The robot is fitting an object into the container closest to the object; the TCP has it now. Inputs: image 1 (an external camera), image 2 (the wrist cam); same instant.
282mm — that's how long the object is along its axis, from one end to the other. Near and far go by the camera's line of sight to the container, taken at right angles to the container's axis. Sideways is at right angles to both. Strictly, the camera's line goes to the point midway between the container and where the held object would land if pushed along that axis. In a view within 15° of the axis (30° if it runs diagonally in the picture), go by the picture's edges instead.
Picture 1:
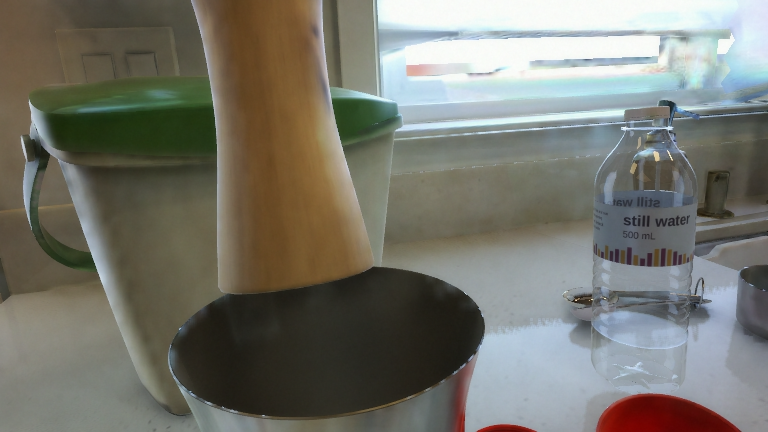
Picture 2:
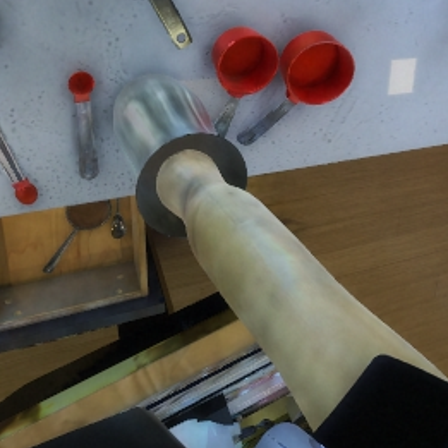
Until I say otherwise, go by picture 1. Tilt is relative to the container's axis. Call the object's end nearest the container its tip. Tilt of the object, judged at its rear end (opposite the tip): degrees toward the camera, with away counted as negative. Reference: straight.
-14°

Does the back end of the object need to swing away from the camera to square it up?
No

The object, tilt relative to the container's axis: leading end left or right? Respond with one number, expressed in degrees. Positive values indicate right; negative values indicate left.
3

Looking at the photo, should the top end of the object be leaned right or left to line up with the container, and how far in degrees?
Right, 3°

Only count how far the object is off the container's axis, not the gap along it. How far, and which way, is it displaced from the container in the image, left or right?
7 mm left

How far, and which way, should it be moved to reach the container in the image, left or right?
7 mm right

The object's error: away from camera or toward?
Away from the camera.

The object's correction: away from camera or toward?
Toward the camera.
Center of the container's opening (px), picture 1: (331, 322)
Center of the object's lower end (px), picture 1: (299, 279)
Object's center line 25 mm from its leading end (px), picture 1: (286, 190)
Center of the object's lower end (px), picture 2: (187, 181)
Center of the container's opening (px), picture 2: (193, 186)
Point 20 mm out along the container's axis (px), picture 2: (201, 201)
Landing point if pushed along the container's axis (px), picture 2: (184, 174)
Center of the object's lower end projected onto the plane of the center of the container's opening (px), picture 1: (302, 310)

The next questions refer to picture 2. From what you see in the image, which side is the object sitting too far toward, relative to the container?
The left

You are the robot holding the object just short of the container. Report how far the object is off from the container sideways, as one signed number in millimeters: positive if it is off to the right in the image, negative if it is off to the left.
-2 mm
